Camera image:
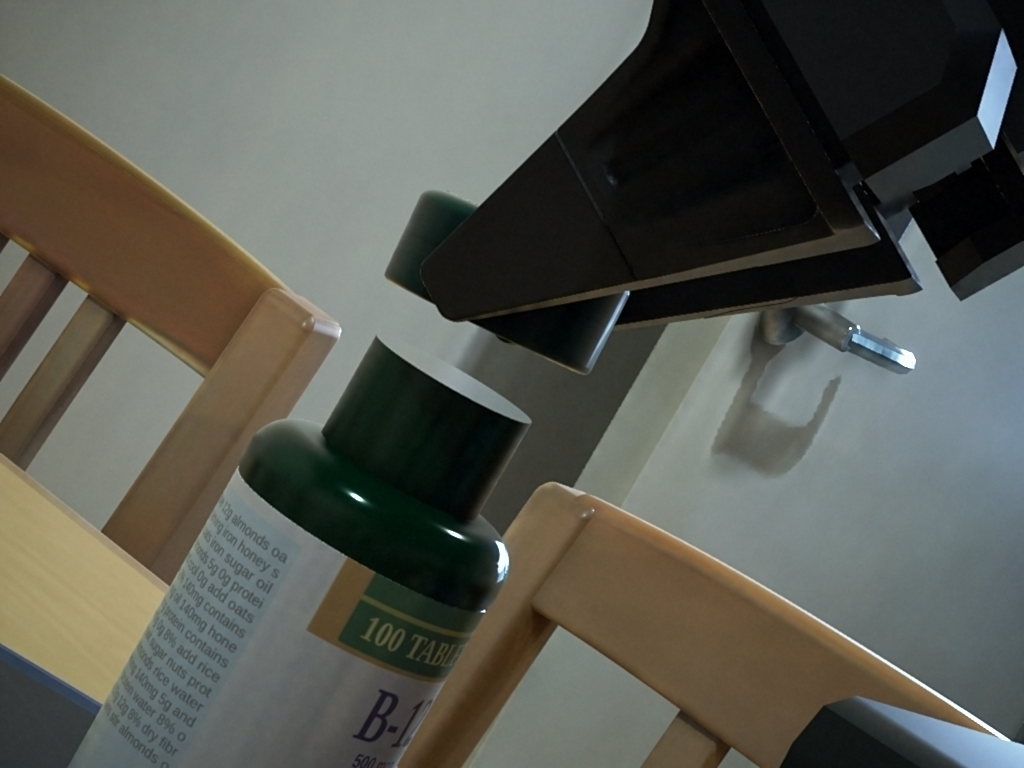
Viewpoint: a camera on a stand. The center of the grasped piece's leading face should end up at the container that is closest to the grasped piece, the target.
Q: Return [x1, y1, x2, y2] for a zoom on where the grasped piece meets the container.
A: [300, 150, 630, 480]
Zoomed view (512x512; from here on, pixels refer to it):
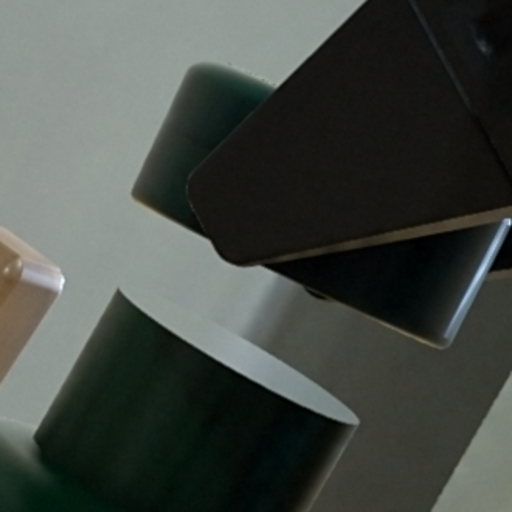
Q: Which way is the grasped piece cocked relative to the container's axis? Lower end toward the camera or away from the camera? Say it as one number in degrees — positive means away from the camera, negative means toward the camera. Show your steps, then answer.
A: Lower end at x=287, y=274
10 mm back along its center line: x=326, y=193
If it were straight, that would be at x=332, y=197
The difference has a component of 0.5 px away from the camera
At about 0.7 px/mm, that's 0.5 / 0.7 = 0.7 mm
Its top leans asin(0.7 / 10) = 4° that way, so its lower end points toward the camera
=> -4
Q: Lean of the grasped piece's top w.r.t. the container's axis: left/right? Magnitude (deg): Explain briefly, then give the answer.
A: Lower end at x=287, y=274
10 mm back along its center line: x=326, y=193
If it were straight, that would be at x=332, y=197
The difference has a component of 6.3 px left
At about 8.99 px/mm, that's 6.3 / 8.99 = 0.7 mm
Its top leans asin(0.7 / 10) = 4° that way, so its lower end points right
=> Left, 4 degrees
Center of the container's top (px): x=239, y=353
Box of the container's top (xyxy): [118, 284, 360, 424]
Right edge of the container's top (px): x=360, y=423
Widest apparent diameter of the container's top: 278 px
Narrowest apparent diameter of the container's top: 32 px
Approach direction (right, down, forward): [-0.50, 0.86, 0.11]
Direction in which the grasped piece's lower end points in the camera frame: [-0.44, 0.90, 0.03]
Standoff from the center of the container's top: 10.4 mm
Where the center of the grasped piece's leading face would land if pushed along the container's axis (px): x=241, y=355
